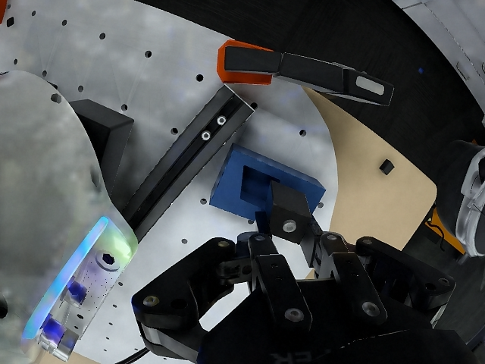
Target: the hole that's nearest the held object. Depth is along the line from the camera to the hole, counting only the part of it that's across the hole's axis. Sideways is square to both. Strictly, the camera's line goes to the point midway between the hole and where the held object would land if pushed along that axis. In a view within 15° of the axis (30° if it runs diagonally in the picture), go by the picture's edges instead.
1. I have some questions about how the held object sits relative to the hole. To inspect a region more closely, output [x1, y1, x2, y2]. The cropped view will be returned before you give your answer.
[210, 130, 340, 260]
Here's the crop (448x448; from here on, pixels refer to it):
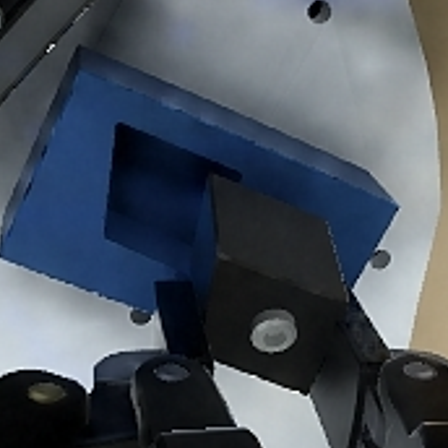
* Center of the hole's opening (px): [168, 207]
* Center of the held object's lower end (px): [253, 245]
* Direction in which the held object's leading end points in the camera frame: [0.03, -0.56, 0.83]
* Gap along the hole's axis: 4.3 mm
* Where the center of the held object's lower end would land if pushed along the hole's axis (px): [249, 236]
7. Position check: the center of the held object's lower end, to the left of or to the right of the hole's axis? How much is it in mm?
Right, 12.8 mm
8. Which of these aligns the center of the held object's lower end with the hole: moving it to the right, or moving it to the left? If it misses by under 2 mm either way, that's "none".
Left
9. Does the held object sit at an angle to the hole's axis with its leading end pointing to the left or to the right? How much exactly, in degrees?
Right, 9.7 degrees
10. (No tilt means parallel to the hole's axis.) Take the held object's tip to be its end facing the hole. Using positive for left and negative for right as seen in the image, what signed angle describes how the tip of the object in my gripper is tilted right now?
-9.7°
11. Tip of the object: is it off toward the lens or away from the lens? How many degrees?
Toward the lens, 9.9°
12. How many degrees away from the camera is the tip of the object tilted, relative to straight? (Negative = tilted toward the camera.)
-9.9°
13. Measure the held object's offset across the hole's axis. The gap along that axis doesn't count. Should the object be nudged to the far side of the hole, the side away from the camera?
No
